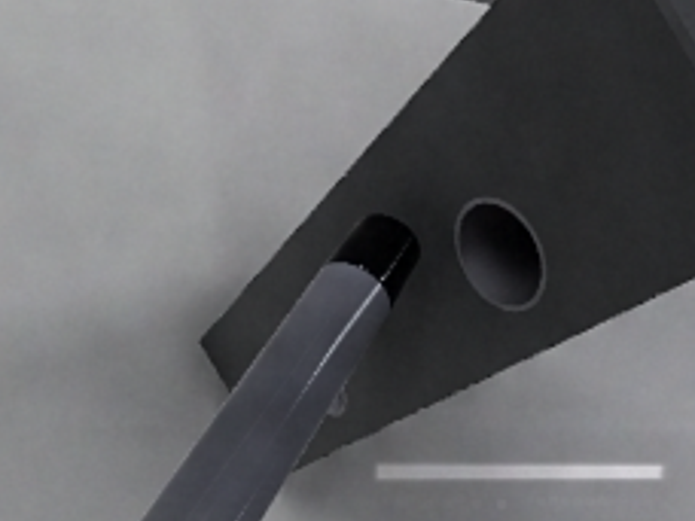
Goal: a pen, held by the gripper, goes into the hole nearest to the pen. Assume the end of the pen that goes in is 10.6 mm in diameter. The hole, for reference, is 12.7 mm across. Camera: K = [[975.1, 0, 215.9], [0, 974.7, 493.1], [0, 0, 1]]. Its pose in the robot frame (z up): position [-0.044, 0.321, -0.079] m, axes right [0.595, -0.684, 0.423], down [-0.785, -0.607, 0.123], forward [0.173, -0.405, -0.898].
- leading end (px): (390, 238)
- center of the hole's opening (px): (498, 255)
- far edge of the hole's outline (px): (467, 271)
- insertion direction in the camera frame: [0.81, -0.50, 0.31]
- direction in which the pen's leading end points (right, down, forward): [0.52, -0.78, 0.35]
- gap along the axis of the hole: 4.4 mm
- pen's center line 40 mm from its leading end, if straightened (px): (118, 389)
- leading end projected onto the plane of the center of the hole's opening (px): (416, 224)
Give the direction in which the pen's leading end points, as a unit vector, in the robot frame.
[0.98, -0.03, -0.19]
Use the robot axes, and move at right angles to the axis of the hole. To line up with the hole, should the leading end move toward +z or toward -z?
+z
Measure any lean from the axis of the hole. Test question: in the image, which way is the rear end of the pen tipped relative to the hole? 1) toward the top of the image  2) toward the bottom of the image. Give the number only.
2
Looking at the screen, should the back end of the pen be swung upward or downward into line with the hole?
upward
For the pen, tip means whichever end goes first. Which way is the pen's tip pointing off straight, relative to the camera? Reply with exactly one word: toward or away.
away
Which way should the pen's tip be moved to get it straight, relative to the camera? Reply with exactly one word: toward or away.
toward
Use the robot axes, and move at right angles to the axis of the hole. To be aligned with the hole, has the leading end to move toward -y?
yes
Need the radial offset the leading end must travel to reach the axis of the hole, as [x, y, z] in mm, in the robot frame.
[-2.1, -5.1, 12.5]
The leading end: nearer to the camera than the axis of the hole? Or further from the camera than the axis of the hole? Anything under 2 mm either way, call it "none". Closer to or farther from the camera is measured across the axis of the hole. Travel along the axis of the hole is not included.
further
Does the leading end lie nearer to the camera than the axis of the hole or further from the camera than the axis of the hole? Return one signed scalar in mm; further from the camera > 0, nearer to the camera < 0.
10.9
